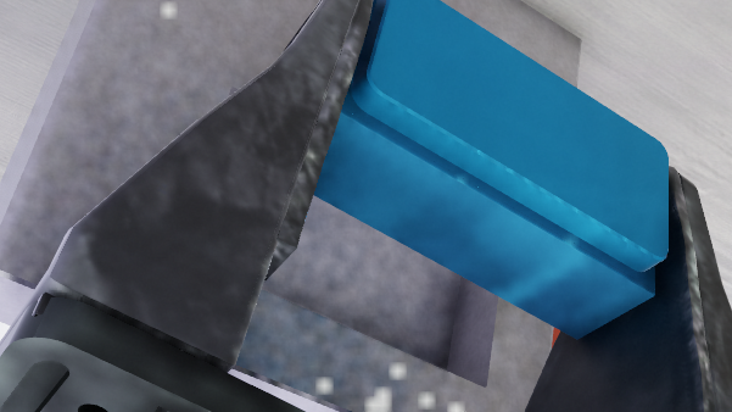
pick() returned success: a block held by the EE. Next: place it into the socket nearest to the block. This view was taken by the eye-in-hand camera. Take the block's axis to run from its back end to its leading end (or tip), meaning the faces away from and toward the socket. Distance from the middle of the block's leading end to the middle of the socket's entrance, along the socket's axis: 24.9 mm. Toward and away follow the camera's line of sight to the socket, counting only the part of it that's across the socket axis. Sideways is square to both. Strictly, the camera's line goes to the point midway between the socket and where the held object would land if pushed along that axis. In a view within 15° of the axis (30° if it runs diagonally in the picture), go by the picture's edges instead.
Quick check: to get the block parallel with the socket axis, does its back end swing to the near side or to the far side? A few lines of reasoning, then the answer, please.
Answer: If it were straight, the block would be seen about 44° from end-on
It's seen about 48° from end-on
Its back end leans 48 - 44 = 4° to the far side, so its leading end points to the near side
Answer: Near side
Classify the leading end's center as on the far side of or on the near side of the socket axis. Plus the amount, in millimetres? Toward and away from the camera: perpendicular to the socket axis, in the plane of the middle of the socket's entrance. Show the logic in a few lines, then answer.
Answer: Leading end at (447, 189), socket at (361, 240)
Gap along the axis ≈ 24.9 mm
Pushed straight in, it lands at (368, 233)
Its miss has a component of 9.5 px to the far side
Scale that way ≈ 4.09 px/mm
Offset = 9.5 / 4.09 = 2.3 mm
Answer: Far side, 2.3 mm
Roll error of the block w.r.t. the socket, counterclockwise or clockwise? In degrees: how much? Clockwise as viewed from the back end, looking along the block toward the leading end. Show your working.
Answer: Across its leading end, its midline runs from (291, 100) to (588, 270)
Matched to the socket, that would run from (287, 113) to (588, 257)
So it's rolled about 6° clockwise
Answer: Clockwise, 6 degrees
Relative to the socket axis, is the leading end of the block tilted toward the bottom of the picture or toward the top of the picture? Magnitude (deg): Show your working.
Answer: Leading end at (447, 189)
20 mm back along its center line: (517, 131)
If it were straight, that would be at (522, 148)
The difference has a component of 17.3 px toward the top of the picture
At about 6.21 px/mm, that's 17.3 / 6.21 = 2.8 mm
Its back end leans asin(2.8 / 20) = 8° that way, so its leading end points toward the bottom of the picture
Answer: Down, 8 degrees
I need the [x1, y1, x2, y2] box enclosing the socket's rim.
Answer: [178, 85, 507, 388]
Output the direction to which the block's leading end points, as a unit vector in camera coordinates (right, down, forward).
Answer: [-0.54, 0.50, 0.68]
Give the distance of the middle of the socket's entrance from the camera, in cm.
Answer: 20.4 cm
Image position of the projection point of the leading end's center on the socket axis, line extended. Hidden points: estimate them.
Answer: (440, 197)
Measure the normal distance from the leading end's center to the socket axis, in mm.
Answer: 2.4 mm
